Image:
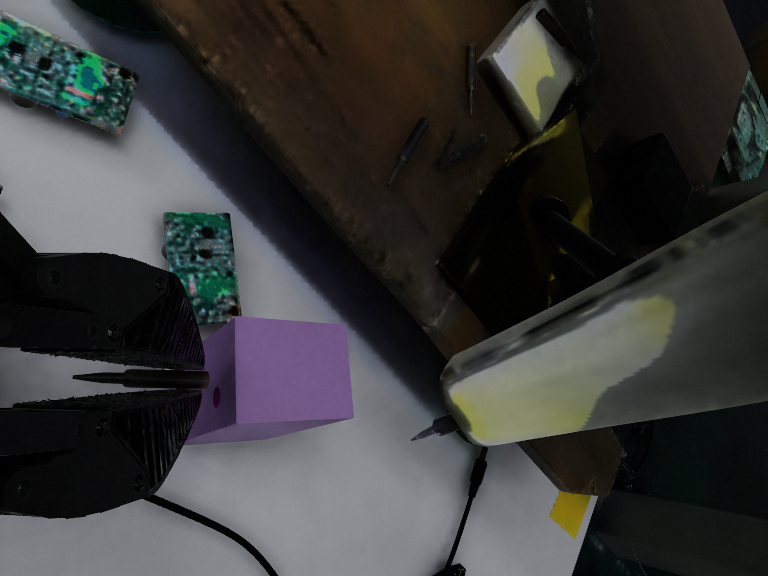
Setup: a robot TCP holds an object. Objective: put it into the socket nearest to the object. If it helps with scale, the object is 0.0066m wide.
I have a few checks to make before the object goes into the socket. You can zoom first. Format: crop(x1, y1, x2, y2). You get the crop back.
crop(110, 310, 270, 470)
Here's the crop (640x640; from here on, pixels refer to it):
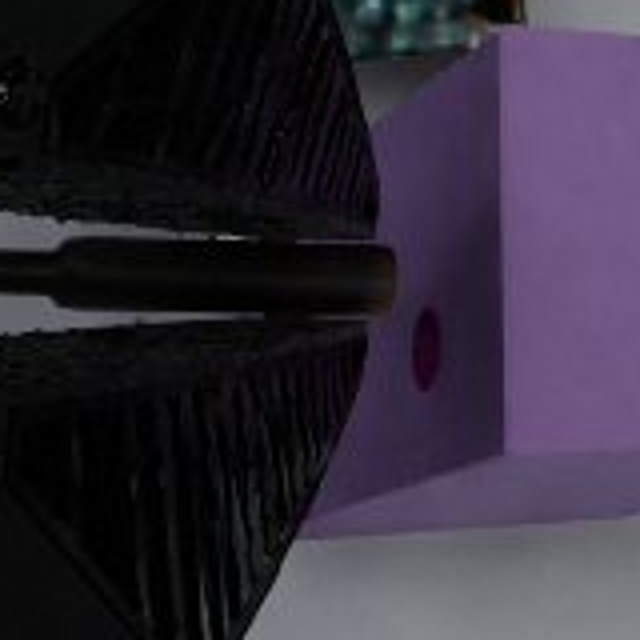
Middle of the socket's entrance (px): [426, 348]
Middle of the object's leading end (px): [386, 280]
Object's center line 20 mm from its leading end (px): [165, 275]
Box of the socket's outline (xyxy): [413, 310, 439, 387]
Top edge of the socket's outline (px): [428, 310]
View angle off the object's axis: 72°
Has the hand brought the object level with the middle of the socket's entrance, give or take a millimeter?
No
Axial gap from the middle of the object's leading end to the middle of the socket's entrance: 0.0056 m
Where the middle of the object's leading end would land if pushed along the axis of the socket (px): [443, 280]
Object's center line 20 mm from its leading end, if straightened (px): [165, 279]
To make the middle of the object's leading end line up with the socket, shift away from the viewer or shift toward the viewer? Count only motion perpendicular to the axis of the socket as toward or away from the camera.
Away
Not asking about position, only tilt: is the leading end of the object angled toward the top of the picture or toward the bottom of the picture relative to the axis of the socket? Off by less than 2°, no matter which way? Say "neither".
neither
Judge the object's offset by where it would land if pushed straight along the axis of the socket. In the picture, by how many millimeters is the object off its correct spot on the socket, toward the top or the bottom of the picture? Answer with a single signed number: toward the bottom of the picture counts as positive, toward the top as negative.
-6.6 mm
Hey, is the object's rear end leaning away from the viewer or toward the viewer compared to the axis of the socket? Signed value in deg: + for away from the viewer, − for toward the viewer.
0
